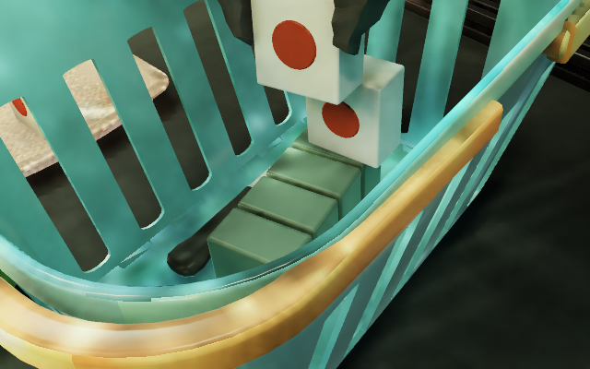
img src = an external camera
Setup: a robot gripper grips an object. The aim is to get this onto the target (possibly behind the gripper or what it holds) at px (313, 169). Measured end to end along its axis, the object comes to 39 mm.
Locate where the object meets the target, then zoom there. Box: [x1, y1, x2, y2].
[140, 0, 430, 290]
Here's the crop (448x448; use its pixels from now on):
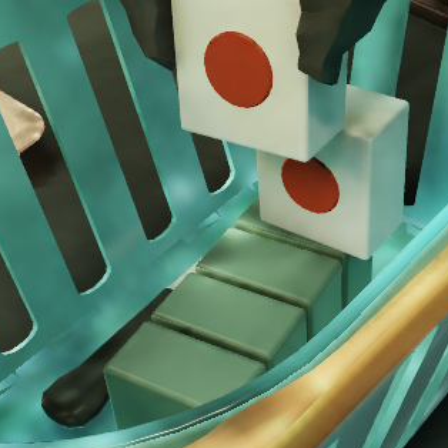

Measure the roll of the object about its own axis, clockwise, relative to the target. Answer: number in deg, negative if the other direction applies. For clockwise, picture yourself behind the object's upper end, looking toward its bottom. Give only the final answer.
1

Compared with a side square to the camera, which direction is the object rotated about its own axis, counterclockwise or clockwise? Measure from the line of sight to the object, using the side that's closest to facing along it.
clockwise

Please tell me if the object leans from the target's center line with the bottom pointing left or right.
left

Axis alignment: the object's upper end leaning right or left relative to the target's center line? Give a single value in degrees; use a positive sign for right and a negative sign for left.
2

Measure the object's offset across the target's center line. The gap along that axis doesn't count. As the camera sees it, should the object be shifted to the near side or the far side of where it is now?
the near side

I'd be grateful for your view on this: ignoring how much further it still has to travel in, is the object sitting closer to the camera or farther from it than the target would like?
farther

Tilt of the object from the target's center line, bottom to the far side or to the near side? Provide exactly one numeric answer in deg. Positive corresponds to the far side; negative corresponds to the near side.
-4

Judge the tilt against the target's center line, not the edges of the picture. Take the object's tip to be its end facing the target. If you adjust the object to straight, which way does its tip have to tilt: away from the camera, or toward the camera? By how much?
Away from the camera, 4 degrees
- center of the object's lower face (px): [262, 129]
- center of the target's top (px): [267, 262]
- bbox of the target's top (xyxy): [192, 224, 343, 304]
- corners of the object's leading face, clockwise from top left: [179, 130], [223, 97], [346, 127], [306, 165]
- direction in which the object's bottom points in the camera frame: [0.03, 0.79, 0.61]
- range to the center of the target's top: 25.6 cm
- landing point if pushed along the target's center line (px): [270, 257]
